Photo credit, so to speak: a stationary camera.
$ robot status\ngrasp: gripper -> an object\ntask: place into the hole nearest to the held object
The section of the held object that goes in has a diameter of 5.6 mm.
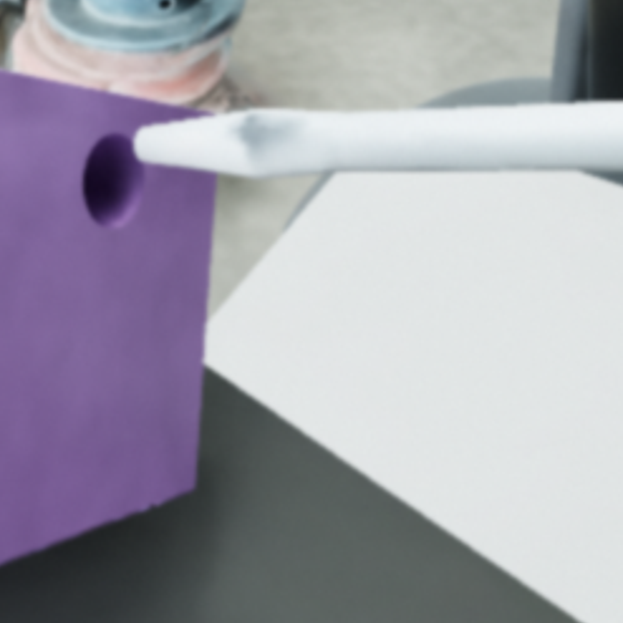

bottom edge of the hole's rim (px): (112, 229)
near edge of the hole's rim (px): (82, 180)
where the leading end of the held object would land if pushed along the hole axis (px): (107, 143)
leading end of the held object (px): (144, 144)

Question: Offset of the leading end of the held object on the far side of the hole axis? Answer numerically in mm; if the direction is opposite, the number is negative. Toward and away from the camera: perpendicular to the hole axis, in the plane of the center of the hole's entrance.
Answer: -1.2

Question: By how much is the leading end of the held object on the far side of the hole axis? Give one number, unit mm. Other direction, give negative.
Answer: -1.2
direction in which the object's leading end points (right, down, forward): [-0.82, 0.00, 0.57]

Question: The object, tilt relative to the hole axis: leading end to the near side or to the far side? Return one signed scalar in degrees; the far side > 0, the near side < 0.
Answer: -2

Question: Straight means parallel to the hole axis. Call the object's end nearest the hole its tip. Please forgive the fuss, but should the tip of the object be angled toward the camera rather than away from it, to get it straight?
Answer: No
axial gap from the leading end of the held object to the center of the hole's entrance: 4.1 mm
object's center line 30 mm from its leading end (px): (503, 134)

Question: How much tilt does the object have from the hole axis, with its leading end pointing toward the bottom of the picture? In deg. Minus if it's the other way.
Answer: 3

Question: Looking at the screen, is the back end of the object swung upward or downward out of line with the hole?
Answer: upward
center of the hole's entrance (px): (114, 181)
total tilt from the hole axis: 3 deg
